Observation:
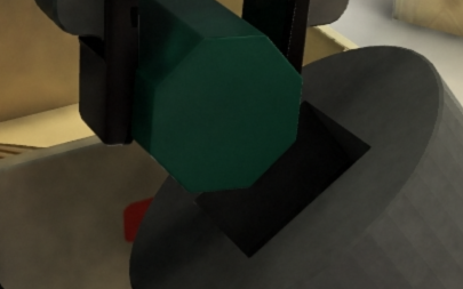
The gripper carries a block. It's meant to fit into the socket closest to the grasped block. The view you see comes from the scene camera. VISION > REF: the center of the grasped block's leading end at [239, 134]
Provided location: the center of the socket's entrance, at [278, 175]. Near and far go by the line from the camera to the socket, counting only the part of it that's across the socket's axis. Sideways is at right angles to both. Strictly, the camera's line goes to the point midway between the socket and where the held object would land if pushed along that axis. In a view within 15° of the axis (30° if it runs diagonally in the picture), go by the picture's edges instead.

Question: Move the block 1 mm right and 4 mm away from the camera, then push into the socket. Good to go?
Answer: Not yet. That move goes the wrong way. Tilt the block's rear end 2.9 degrees right and 6.5 degrees away from the camera, pivoting on its leading end. Move the block 1 mm right and 4 mm toward the camera. Then push it straight in.

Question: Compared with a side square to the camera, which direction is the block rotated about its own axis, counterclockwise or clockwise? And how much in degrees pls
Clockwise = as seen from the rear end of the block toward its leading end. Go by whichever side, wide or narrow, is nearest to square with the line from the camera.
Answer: 3.9 degrees counterclockwise
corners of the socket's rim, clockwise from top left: [191, 200], [304, 100], [373, 147], [249, 258]
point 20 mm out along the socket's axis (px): [232, 118]
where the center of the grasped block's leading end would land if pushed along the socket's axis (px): [269, 171]
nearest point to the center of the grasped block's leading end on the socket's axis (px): [248, 137]
